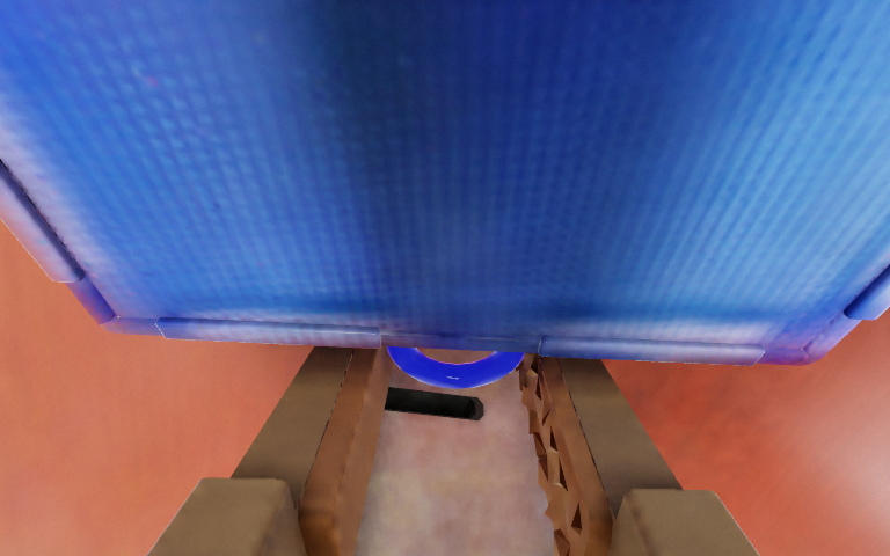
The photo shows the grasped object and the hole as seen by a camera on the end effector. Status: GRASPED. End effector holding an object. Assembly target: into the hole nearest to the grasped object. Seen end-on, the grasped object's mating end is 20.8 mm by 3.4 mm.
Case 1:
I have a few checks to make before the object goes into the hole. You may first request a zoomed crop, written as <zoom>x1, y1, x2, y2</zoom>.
<zoom>310, 6, 860, 556</zoom>
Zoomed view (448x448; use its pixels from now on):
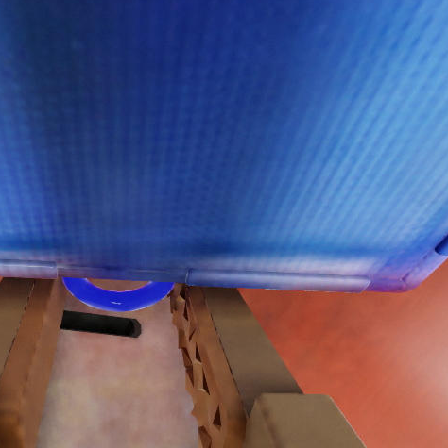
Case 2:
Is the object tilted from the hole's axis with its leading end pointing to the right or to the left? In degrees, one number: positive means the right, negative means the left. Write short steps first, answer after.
Leading end at (116, 307)
30 mm back along its center line: (126, 186)
If it were straight, that would be at (160, 192)
The difference has a component of 33.7 px to the left
At about 7.01 px/mm, that's 33.7 / 7.01 = 4.8 mm
Its back end leans asin(4.8 / 30) = 9° that way, so its leading end points to the right
So: 9
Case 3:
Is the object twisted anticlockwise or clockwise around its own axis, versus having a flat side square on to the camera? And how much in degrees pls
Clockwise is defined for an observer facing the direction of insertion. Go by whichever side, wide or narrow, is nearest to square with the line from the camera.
anticlockwise, 3°
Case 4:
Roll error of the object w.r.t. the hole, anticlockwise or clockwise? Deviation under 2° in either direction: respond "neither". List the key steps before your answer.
Across its leading end, its midline runs from (90, 305) to (142, 308)
Matched to the hole, that would run from (90, 306) to (142, 307)
So it's rolled about 1° clockwise
So: neither
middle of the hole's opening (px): (87, 322)
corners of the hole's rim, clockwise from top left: (40, 308), (134, 319), (135, 336), (36, 325)
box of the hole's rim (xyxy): [36, 308, 135, 336]
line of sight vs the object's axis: 34°
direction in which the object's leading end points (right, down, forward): [-0.04, 0.75, 0.66]
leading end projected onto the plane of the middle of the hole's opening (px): (107, 328)
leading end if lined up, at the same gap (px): (94, 300)
